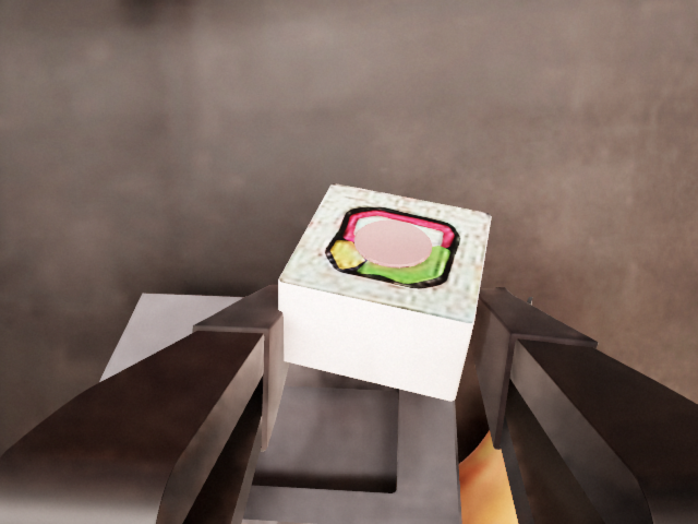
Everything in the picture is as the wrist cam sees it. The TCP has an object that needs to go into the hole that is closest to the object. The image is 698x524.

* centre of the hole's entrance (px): [317, 414]
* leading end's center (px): [383, 321]
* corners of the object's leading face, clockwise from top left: [327, 256], [474, 287], [454, 405], [276, 362]
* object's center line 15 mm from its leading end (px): [390, 269]
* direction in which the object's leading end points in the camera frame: [-0.06, 0.79, 0.61]
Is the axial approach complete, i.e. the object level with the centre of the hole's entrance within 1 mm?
no
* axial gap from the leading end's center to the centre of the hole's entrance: 26 mm
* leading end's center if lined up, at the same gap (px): [311, 338]
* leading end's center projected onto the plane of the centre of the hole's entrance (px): [381, 398]
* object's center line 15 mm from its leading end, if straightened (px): [384, 269]
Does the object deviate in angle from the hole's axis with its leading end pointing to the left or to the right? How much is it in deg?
left, 5°
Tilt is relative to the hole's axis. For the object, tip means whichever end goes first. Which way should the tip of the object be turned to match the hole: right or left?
Right
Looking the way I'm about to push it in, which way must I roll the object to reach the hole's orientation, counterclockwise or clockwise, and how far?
Counterclockwise, 10°.
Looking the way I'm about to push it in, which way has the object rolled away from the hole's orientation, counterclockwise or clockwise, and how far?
Clockwise, 10°.
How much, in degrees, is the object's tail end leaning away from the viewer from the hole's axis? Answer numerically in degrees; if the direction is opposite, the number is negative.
0
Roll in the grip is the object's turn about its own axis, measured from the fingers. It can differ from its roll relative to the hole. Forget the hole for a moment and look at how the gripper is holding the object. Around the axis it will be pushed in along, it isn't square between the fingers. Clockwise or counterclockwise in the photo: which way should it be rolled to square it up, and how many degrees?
counterclockwise, 12 degrees
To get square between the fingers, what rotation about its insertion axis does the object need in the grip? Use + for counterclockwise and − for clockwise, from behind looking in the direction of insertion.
12°
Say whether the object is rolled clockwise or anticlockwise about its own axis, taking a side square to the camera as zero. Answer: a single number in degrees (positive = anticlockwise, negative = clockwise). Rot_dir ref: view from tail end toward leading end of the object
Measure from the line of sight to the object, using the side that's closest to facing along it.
-7
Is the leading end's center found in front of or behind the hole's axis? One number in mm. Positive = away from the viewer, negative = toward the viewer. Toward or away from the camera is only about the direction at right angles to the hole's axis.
4
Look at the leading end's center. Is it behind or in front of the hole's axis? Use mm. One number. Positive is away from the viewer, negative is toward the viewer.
4
